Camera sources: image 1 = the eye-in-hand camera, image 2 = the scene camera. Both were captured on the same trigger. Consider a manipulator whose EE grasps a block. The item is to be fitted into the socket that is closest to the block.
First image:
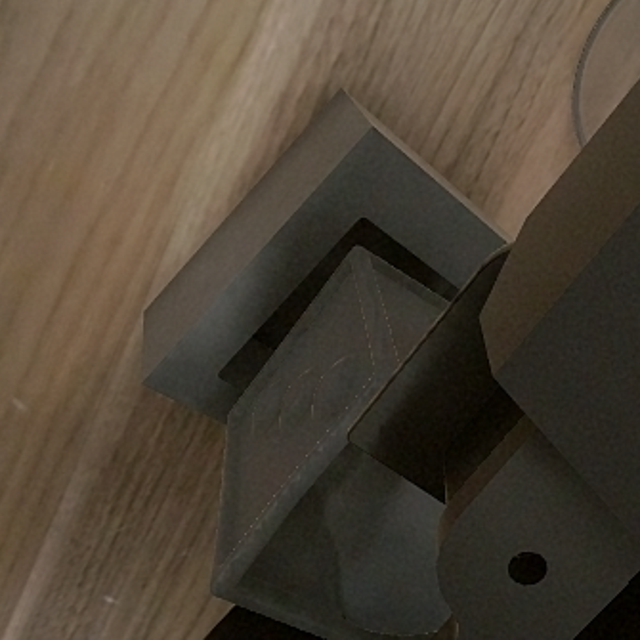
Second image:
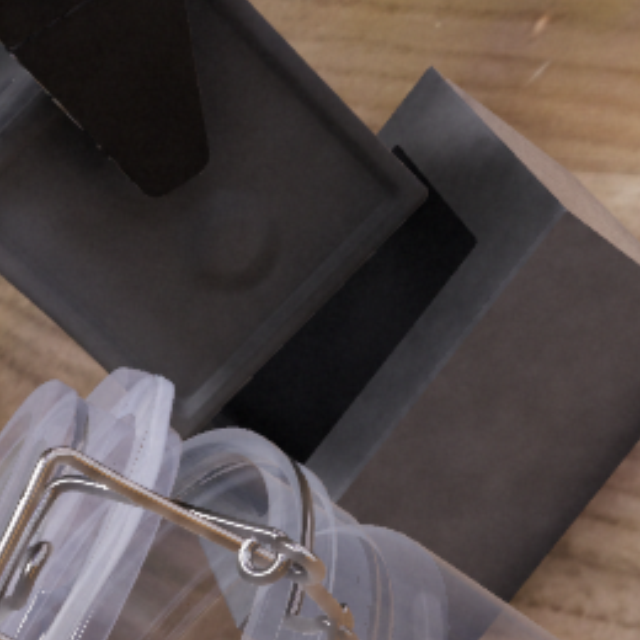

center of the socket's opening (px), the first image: (367,348)
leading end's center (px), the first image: (380,381)
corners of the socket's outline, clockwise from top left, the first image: (362,214), (503,323), (371,458), (215,376)
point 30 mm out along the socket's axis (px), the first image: (399,422)
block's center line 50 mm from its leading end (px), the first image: (416,527)
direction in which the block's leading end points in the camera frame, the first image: [-0.18, -0.35, 0.92]
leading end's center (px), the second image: (265,281)
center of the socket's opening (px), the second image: (331,324)
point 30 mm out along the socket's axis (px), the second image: (187,223)
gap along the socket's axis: 13.4 mm
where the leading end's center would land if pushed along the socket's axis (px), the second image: (328,325)
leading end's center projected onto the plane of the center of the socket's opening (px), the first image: (367,350)

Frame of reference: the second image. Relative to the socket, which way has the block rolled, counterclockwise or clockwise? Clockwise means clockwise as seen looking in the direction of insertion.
counterclockwise

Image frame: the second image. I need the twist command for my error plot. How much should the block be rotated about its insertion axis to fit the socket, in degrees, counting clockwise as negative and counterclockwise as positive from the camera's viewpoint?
-6.2°

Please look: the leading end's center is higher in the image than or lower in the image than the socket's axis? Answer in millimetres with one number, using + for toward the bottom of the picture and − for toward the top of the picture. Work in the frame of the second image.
0.4

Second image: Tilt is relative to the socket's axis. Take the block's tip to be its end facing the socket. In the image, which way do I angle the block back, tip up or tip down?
Tip up

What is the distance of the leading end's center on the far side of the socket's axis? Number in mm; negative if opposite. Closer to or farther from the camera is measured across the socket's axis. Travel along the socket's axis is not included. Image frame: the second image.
0.6

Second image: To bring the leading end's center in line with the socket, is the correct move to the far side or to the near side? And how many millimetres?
near side, 0.6 mm

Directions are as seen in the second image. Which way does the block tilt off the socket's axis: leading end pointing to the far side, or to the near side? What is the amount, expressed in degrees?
far side, 0.4°

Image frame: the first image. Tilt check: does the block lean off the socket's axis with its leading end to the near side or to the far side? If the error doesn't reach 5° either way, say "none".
far side

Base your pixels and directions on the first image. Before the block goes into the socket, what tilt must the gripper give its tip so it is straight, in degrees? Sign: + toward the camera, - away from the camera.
+7.8°
